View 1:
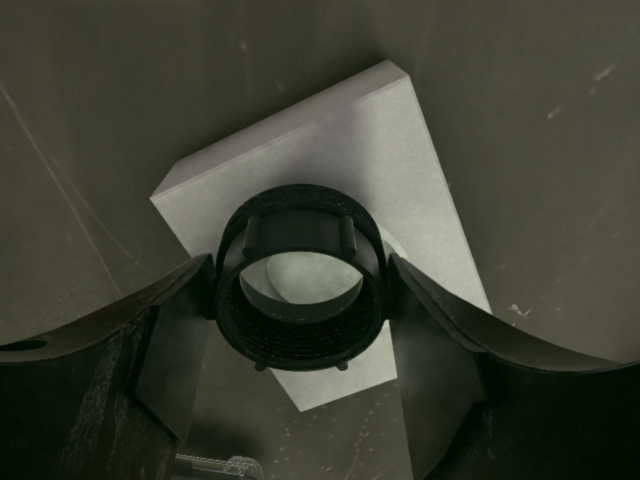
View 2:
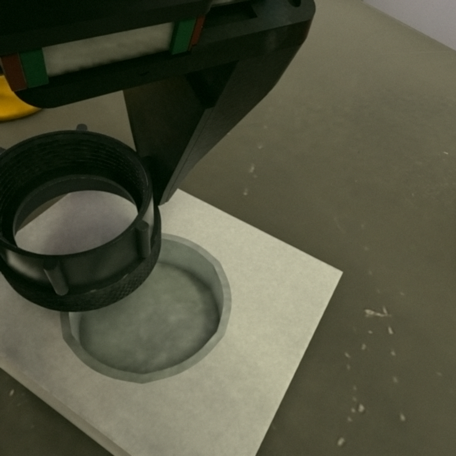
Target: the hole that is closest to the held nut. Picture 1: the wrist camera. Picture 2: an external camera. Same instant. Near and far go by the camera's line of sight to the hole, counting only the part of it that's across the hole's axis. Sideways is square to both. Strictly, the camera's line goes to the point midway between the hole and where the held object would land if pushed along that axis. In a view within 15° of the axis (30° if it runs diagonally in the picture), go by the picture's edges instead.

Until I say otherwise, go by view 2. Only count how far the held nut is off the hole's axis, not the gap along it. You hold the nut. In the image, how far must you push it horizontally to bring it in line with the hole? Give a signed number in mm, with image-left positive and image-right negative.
-18.1 mm

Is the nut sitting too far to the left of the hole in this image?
Yes

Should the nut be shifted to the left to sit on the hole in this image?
No

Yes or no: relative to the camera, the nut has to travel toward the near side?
Yes

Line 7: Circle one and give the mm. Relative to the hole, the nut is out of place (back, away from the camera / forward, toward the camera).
Back, away from the camera, 21.0 mm

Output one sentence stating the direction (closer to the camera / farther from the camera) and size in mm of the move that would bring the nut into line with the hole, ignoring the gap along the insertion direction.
Move it 21.0 mm closer to the camera.

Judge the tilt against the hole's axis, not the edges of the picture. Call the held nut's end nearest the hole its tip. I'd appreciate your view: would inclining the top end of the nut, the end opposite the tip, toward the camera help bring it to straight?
No

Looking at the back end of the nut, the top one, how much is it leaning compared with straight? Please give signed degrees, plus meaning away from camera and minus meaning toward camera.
-6°

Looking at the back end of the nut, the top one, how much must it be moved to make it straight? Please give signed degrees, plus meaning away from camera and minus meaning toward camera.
+6°
